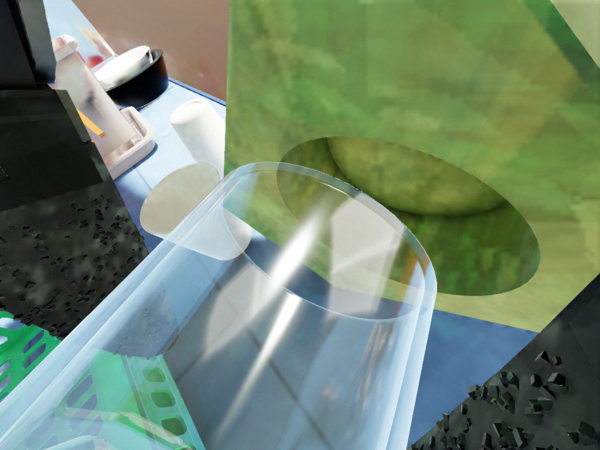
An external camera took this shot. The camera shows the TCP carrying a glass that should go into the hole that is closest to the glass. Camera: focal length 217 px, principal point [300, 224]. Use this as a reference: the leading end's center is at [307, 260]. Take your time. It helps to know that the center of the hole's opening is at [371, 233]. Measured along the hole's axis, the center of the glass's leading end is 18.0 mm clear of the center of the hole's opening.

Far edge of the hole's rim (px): [349, 260]
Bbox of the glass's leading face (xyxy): [217, 161, 437, 322]
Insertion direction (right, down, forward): [0.52, -0.79, 0.32]
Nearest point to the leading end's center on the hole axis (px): [347, 280]
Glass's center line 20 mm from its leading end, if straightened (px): [274, 315]
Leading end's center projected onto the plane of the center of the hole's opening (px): [333, 218]
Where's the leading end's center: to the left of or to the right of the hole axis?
Left
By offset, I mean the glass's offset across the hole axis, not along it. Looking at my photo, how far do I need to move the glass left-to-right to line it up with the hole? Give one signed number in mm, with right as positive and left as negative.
+14.0 mm
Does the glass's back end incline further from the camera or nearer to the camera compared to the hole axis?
Nearer
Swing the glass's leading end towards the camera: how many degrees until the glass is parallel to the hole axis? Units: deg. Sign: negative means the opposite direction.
16
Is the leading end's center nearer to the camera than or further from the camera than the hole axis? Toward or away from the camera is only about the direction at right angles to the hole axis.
Further
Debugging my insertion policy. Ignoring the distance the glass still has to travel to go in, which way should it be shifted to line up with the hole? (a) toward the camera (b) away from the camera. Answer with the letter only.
a
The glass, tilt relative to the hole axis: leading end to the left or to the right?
Left
